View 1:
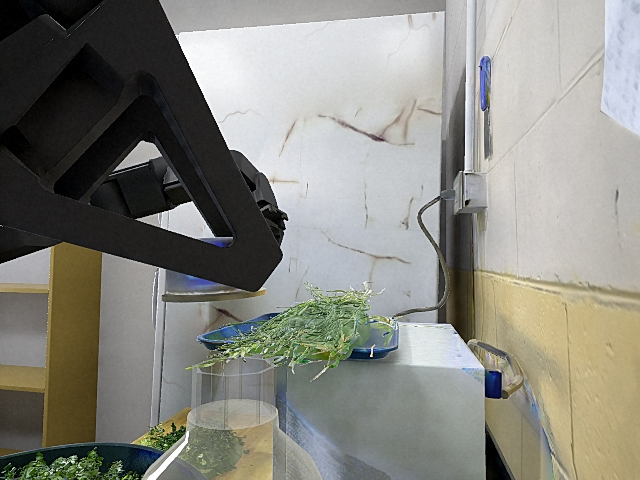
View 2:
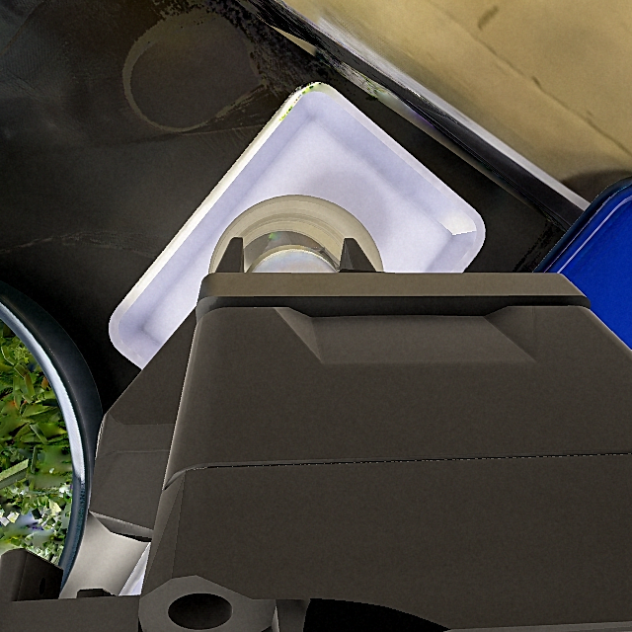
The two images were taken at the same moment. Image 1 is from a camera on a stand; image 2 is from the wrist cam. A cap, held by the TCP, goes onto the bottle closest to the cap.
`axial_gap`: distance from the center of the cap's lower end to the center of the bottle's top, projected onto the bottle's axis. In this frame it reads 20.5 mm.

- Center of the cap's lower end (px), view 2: [291, 296]
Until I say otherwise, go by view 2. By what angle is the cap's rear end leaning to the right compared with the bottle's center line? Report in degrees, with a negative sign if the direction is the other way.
-0.2
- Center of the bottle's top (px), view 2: [312, 281]
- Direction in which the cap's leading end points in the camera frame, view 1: [0.05, 1.00, -0.03]
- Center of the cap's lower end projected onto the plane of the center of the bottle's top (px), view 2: [289, 295]
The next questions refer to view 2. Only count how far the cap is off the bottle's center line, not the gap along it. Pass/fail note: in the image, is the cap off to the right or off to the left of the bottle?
Off to the left
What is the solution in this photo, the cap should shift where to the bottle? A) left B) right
B
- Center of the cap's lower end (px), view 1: [215, 296]
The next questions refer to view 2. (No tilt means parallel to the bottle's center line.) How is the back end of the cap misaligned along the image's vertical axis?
Tilted down
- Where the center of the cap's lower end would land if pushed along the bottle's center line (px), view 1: [213, 360]
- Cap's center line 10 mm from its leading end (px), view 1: [214, 265]
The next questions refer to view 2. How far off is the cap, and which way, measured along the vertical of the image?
5.1 mm toward the bottom
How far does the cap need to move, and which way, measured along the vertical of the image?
5.1 mm toward the top
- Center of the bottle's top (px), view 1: [234, 365]
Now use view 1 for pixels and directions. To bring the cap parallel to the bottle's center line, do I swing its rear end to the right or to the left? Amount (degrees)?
3.7° right
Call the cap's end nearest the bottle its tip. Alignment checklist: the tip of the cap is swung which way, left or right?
right
